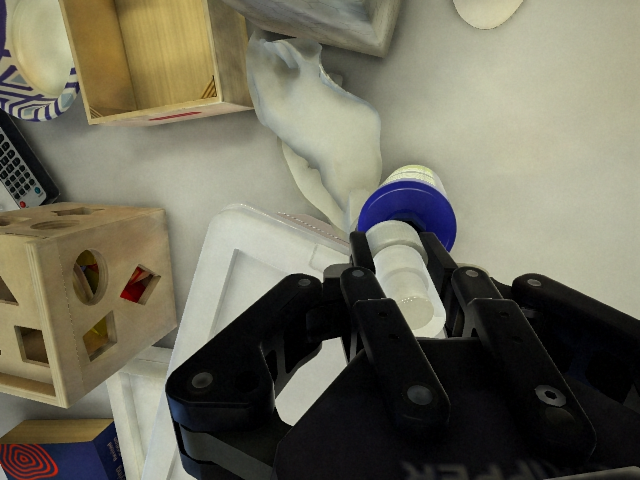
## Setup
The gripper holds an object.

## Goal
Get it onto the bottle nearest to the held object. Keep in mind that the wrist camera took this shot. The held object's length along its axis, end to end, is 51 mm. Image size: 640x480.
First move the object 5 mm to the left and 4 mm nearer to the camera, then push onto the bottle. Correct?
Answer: No. That move goes the wrong way. Swing the object's back end 17° to the left and 12° nearer to the camera, pivoting on its leading end. Move the object 5 mm to the right and 4 mm nearer to the camera. Then slide it straight on.
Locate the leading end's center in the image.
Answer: x=389, y=246
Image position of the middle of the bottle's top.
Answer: x=403, y=239
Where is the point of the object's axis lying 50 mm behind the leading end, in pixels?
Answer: x=414, y=320
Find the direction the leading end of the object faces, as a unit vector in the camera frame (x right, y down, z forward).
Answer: [0.00, -0.49, 0.87]
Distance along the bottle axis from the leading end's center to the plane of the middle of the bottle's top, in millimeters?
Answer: Can't tell exactly when looking along the axis: probably 0 to 13 mm. A look from the side would settle it.
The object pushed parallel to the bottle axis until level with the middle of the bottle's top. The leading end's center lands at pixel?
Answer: x=390, y=243
